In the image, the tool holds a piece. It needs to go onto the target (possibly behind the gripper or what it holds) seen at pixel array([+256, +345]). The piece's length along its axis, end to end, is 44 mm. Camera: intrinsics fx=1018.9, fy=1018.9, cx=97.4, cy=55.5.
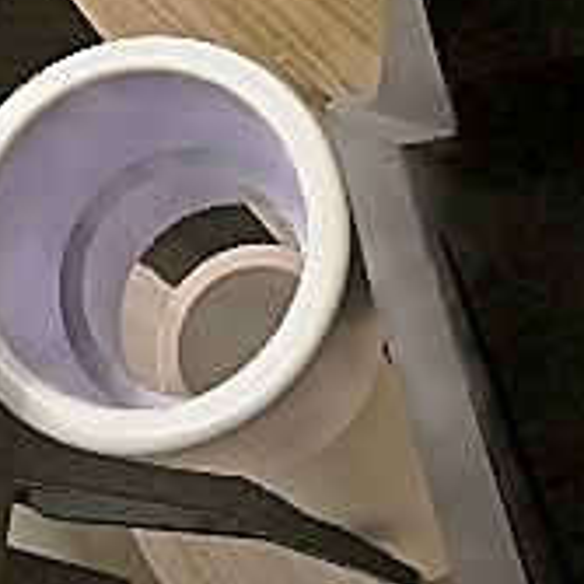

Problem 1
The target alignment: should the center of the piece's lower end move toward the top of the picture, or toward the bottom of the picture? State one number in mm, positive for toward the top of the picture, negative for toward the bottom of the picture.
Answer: 0.2

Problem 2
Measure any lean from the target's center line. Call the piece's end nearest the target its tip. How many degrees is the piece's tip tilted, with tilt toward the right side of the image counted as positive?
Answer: -4°

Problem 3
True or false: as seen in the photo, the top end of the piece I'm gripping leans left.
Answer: False

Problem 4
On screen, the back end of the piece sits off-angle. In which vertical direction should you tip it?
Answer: Up

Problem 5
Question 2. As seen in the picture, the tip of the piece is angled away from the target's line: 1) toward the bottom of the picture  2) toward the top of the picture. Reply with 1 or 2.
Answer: 2

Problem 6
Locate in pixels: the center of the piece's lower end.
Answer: (234, 319)

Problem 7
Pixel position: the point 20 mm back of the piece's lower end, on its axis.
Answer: (197, 285)

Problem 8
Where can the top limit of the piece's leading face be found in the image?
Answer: (221, 180)

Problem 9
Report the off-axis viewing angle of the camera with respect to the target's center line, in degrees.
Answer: 21

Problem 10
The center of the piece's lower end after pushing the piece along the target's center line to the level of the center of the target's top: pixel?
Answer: (258, 346)

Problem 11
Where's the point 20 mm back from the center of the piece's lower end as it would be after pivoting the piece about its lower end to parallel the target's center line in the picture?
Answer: (182, 260)

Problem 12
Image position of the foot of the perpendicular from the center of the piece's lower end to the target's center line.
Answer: (232, 318)

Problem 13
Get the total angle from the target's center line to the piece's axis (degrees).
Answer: 9
